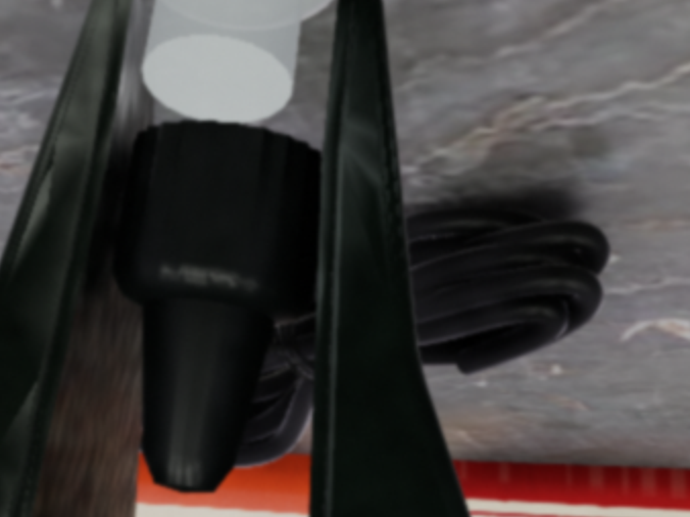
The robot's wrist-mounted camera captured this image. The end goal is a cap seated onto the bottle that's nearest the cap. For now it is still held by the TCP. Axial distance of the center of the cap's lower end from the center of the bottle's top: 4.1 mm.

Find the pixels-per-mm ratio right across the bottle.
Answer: 13.0
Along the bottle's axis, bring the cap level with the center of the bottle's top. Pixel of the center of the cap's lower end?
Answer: (237, 110)
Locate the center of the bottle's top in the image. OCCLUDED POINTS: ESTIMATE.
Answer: (217, 81)
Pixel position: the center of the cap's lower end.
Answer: (231, 153)
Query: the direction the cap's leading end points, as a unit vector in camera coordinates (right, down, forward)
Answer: [0.14, -0.95, 0.29]
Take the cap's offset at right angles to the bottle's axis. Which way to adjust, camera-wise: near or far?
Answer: Near.
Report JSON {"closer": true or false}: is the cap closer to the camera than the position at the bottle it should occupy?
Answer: {"closer": false}
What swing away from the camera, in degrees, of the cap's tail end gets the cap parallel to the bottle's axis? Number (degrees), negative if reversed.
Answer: -14.2
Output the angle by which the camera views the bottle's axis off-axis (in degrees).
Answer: 55.2
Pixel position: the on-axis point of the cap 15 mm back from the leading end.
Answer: (204, 344)
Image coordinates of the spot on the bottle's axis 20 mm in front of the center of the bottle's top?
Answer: (179, 316)
